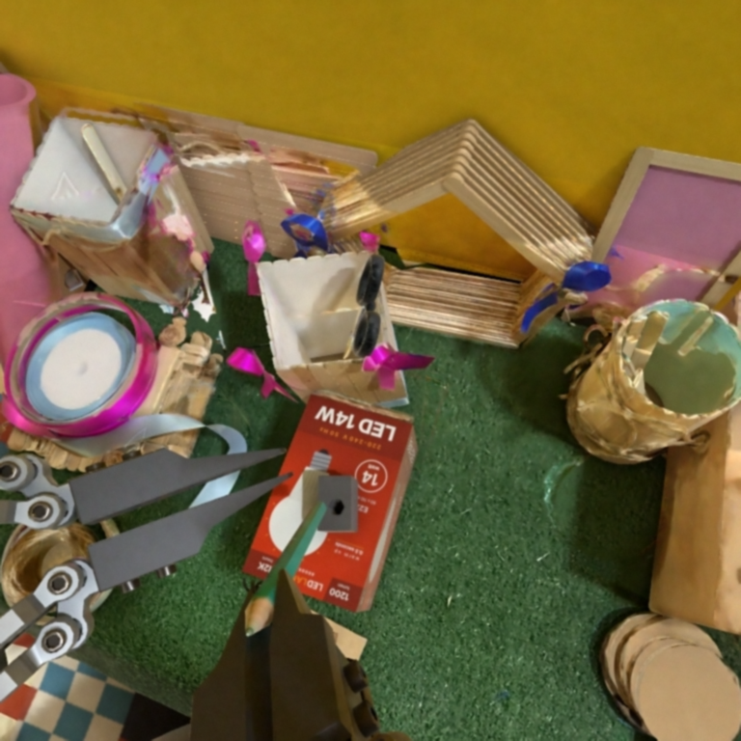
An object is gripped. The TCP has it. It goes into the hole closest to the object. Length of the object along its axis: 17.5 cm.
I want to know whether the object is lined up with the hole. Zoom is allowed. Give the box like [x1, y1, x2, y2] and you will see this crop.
[270, 470, 370, 570]
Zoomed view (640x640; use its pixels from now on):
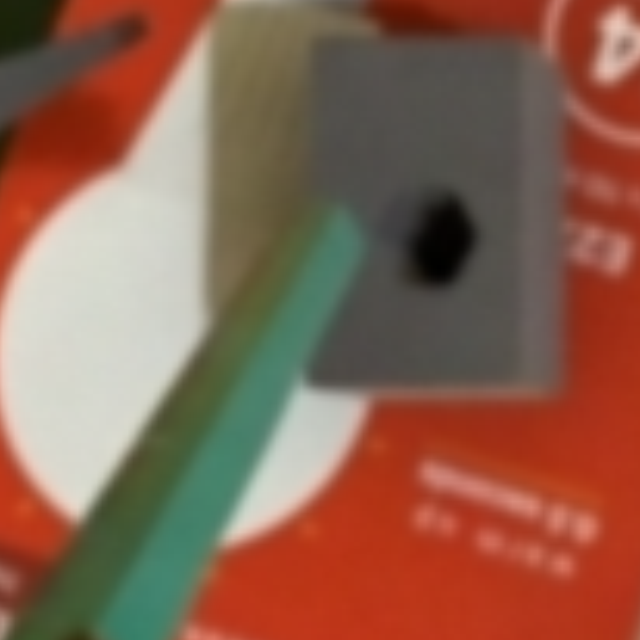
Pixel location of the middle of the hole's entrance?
(424, 236)
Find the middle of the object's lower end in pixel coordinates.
(317, 244)
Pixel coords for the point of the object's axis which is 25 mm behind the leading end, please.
(288, 295)
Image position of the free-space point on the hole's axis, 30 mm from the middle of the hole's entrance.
(357, 208)
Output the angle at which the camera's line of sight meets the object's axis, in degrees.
10
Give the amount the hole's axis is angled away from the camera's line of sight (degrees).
11
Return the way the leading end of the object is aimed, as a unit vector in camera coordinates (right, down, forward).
[0.00, 0.09, 1.00]
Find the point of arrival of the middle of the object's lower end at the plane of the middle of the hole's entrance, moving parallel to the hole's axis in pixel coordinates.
(393, 270)
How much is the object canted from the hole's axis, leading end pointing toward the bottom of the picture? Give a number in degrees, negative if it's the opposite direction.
-13
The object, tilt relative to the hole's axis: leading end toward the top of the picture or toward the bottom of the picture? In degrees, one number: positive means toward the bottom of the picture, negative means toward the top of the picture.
-13
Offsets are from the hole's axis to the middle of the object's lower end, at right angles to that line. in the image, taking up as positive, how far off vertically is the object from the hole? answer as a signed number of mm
-2.9 mm
